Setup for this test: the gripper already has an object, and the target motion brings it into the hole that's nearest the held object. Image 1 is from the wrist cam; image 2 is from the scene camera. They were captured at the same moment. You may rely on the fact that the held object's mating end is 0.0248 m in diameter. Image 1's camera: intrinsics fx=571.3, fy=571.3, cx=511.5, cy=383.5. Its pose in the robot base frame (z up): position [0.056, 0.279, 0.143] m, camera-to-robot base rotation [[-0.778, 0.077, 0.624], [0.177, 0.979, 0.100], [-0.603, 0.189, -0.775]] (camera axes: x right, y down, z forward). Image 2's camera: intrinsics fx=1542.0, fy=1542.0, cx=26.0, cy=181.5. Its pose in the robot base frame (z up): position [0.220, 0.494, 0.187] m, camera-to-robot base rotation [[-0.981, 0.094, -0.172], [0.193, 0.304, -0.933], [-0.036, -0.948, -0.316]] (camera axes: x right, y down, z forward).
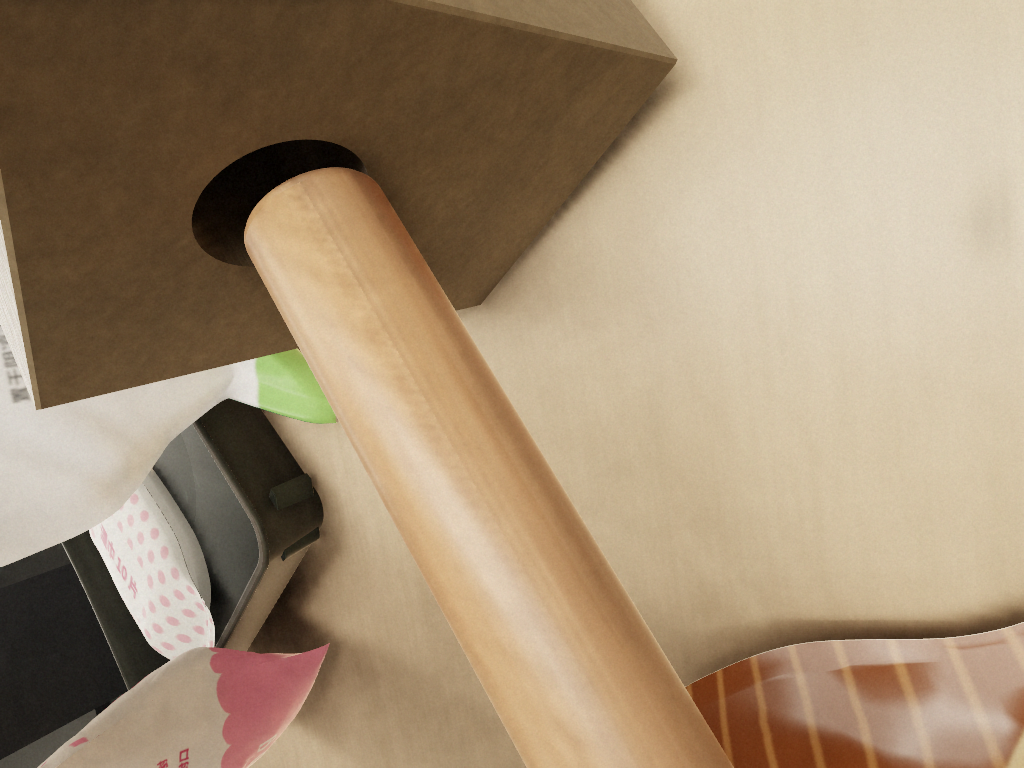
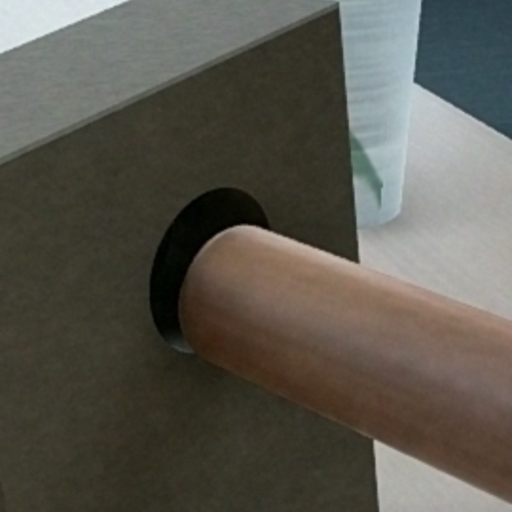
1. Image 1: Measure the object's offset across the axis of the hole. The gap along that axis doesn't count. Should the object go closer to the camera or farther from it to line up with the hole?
Closer

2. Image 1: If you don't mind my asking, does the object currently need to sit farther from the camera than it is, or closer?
closer

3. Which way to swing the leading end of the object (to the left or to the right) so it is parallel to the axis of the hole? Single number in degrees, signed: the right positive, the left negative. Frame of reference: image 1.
0

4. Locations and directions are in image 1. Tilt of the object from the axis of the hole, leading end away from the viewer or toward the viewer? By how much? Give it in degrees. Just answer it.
1° toward

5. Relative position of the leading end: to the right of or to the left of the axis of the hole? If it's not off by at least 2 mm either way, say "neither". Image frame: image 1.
right

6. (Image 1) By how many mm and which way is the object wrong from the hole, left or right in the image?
3.3 mm right
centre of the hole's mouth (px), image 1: [287, 209]
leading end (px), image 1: [312, 214]
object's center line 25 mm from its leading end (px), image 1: [381, 334]
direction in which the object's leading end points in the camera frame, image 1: [-0.51, -0.84, 0.18]
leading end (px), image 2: [224, 290]
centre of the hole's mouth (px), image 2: [212, 270]
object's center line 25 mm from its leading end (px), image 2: [332, 335]
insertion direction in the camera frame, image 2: [-0.62, -0.23, 0.75]
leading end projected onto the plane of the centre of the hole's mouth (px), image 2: [217, 287]
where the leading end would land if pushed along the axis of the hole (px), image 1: [307, 205]

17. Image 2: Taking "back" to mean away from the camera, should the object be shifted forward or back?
forward

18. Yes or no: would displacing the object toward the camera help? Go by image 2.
Yes

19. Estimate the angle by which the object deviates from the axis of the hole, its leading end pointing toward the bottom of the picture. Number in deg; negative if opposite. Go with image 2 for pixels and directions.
-1

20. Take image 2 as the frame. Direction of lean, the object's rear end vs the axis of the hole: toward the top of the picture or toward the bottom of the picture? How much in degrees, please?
1° down
